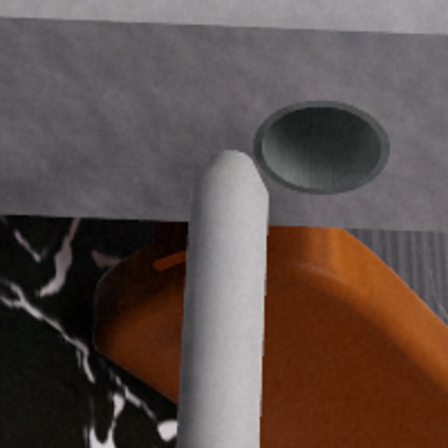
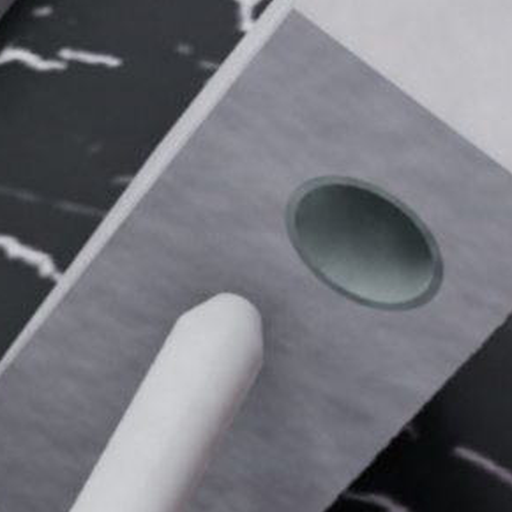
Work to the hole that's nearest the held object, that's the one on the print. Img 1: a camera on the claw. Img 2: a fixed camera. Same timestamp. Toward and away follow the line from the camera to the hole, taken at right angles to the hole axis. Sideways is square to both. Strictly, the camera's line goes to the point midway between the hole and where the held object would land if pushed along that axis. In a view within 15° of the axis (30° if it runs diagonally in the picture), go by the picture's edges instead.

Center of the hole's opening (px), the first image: [321, 149]
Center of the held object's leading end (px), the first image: [230, 162]
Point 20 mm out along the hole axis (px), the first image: [315, 302]
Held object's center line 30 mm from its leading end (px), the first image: [218, 422]
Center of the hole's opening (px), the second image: [363, 243]
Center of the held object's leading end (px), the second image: [237, 311]
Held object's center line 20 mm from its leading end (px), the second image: [144, 479]
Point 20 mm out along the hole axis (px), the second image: [257, 400]
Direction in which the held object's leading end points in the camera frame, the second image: [0.38, -0.68, 0.62]
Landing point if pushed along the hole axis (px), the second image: [271, 262]
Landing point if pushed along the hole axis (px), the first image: [234, 113]
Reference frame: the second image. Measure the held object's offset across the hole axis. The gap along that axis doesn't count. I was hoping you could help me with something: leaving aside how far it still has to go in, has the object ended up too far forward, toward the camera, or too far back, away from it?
back
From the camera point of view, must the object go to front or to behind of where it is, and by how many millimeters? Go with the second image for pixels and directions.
To front, 9.0 mm
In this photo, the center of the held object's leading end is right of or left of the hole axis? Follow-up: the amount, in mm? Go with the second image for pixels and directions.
Left, 5.6 mm
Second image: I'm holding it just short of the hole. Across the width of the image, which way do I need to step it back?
To the right.
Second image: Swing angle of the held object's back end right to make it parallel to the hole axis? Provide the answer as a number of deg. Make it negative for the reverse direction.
-5
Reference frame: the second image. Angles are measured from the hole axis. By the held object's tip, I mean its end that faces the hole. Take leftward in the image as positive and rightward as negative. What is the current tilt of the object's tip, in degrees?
5°
